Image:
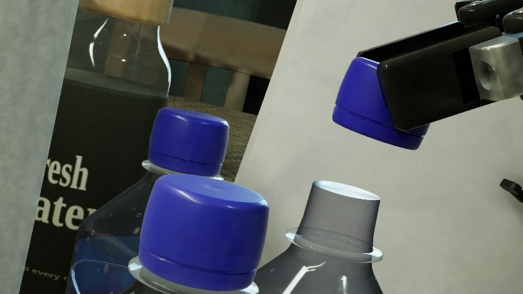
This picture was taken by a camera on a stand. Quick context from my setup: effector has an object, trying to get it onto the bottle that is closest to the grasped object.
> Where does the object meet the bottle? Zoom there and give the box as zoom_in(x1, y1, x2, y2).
zoom_in(220, 60, 410, 250)
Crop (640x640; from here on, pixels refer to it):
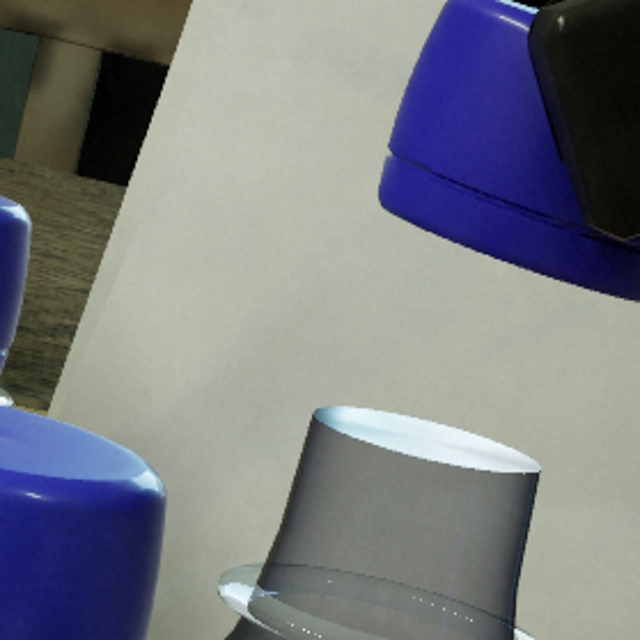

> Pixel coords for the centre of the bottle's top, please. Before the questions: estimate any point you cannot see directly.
[427, 438]

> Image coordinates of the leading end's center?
[519, 252]

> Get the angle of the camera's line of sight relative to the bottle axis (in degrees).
81°

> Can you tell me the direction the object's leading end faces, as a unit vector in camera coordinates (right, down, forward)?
[-0.32, 0.94, 0.14]

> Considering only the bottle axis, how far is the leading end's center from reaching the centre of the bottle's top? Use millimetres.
20.4 mm

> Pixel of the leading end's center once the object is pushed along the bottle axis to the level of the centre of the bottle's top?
[469, 460]

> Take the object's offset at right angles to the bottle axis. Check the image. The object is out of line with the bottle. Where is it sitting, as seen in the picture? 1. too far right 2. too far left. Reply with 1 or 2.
1

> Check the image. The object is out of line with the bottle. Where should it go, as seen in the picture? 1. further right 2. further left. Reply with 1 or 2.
2

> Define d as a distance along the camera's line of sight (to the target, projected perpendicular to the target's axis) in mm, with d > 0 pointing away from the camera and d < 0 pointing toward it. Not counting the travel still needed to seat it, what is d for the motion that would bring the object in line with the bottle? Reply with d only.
6.9

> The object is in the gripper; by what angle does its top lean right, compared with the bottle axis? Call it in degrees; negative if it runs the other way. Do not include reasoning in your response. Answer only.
6

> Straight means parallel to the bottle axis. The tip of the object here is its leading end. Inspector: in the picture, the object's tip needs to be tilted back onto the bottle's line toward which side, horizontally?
Right
